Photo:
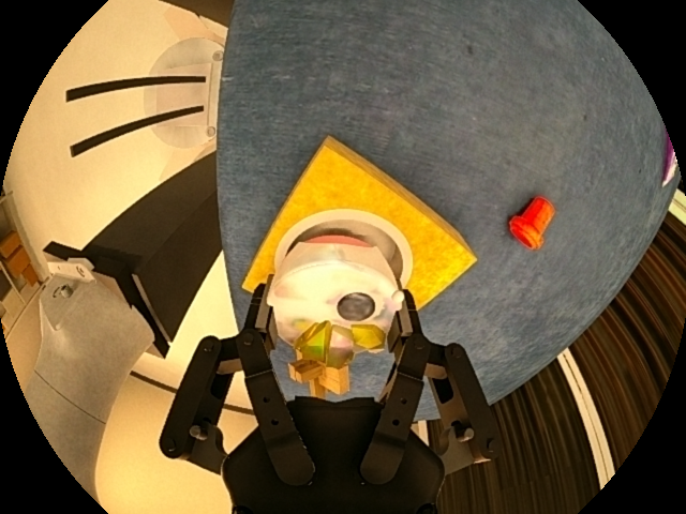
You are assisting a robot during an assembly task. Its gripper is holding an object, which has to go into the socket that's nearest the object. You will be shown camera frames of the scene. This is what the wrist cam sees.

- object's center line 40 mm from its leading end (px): [334, 336]
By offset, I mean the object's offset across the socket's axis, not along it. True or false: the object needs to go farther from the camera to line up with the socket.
False
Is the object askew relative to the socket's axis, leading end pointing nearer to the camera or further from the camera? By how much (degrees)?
further, 4°
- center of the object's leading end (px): [334, 283]
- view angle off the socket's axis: 41°
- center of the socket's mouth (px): [343, 272]
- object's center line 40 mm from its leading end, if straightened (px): [332, 340]
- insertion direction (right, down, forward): [0.00, -0.61, 0.79]
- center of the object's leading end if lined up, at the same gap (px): [343, 277]
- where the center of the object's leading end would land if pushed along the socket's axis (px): [334, 278]
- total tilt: 4°
